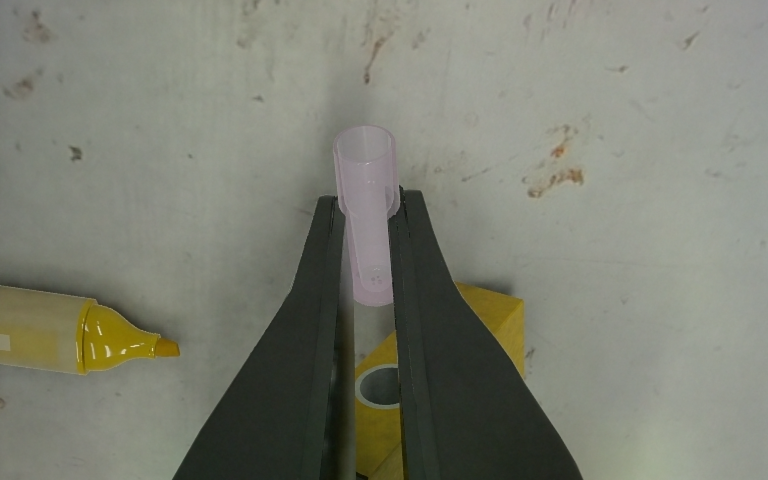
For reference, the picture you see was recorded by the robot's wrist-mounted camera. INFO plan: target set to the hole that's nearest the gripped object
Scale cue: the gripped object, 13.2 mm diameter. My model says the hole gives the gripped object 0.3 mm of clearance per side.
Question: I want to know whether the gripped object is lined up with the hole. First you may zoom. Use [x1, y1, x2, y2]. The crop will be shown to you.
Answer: [160, 40, 590, 470]
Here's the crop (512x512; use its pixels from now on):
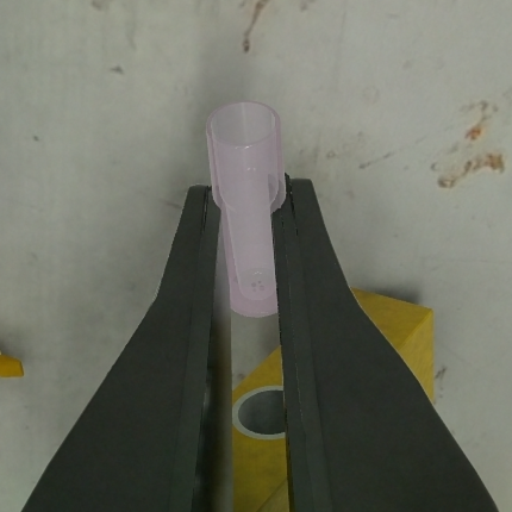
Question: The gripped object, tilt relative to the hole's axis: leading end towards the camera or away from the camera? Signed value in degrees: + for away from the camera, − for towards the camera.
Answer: 17
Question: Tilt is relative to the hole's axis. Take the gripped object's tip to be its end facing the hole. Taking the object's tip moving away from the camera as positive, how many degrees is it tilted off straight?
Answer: 17°
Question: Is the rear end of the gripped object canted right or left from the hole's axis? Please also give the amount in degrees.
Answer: right, 1 deg
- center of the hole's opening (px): [271, 411]
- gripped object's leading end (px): [258, 290]
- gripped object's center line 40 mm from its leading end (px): [243, 122]
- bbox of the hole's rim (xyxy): [238, 389, 305, 434]
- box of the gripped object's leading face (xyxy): [222, 264, 293, 318]
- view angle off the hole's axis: 51 deg
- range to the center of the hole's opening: 18.8 cm
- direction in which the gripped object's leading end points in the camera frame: [0.05, 0.69, 0.72]
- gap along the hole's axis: 28.9 mm
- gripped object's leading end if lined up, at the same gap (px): [258, 290]
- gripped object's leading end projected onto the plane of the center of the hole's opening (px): [271, 411]
